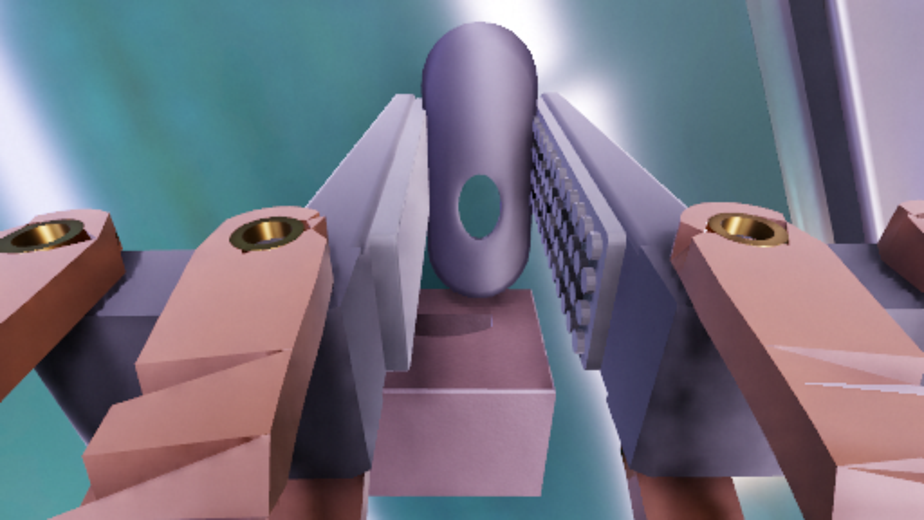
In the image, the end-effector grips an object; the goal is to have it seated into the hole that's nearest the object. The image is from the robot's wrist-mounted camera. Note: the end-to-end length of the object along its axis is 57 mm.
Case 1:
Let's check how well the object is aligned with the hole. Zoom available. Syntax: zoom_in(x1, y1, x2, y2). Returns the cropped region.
zoom_in(300, 0, 760, 460)
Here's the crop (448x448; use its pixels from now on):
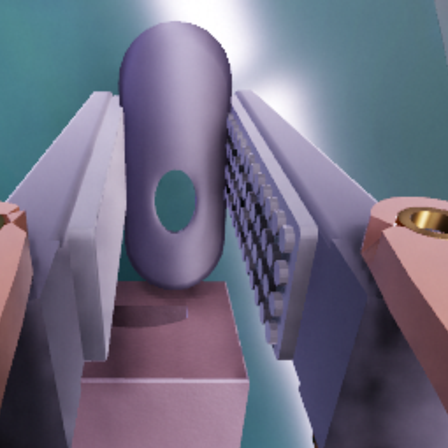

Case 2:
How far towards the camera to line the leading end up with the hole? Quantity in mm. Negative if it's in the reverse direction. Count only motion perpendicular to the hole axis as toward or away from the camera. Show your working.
Leading end at (174, 286), hole at (135, 316)
Gap along the axis ≈ 5.5 mm
Pushed straight in, it lands at (173, 305)
Its miss has a component of 11.4 px away from the camera
Scale that way ≈ 2.54 px/mm
Offset = 11.4 / 2.54 = 4.5 mm
Answer: 4.5

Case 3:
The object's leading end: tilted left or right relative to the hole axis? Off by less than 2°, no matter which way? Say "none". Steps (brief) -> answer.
Leading end at (174, 286)
50 mm back along its center line: (174, 60)
If it were straight, that would be at (181, 62)
The difference has a component of 5.2 px left
At about 5.17 px/mm, that's 5.2 / 5.17 = 1.0 mm
Its rear end leans asin(1.0 / 50) = 1° that way, so its leading end points right
Answer: none

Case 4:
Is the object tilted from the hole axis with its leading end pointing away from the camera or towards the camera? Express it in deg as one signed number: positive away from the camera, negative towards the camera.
-11
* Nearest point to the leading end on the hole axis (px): (135, 297)
